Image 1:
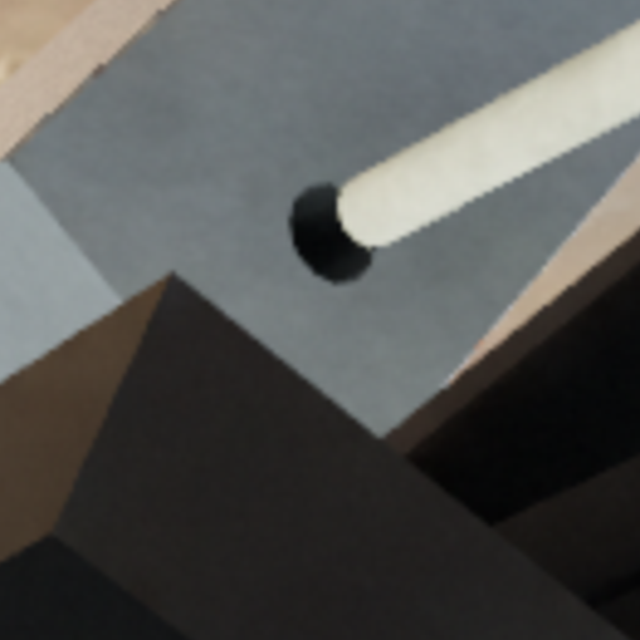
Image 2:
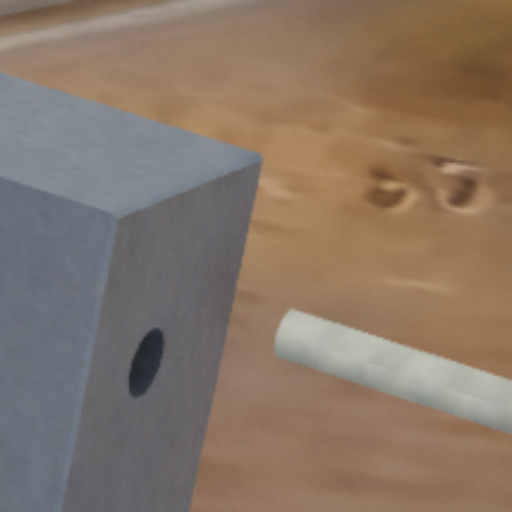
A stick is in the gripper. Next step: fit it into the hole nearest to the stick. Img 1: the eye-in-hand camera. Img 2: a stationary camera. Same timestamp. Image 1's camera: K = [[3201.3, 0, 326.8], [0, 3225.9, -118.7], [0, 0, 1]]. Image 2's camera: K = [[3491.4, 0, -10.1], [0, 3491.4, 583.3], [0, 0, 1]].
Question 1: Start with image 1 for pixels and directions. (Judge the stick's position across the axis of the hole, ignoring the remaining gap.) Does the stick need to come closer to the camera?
No.

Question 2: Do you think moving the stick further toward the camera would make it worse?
Yes

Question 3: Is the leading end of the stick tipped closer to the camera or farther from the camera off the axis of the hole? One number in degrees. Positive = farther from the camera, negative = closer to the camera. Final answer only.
0.3
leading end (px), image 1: [367, 212]
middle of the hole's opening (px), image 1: [332, 233]
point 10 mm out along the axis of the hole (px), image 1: [414, 189]
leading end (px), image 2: [285, 333]
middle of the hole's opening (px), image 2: [146, 362]
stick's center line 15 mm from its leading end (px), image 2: [427, 379]
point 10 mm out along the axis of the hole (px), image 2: [236, 394]
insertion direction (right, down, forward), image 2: [-0.86, -0.33, 0.39]
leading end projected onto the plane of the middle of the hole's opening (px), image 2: [168, 293]
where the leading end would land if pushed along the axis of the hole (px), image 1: [261, 269]

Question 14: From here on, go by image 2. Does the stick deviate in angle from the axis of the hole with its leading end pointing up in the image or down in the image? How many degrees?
0.3° down
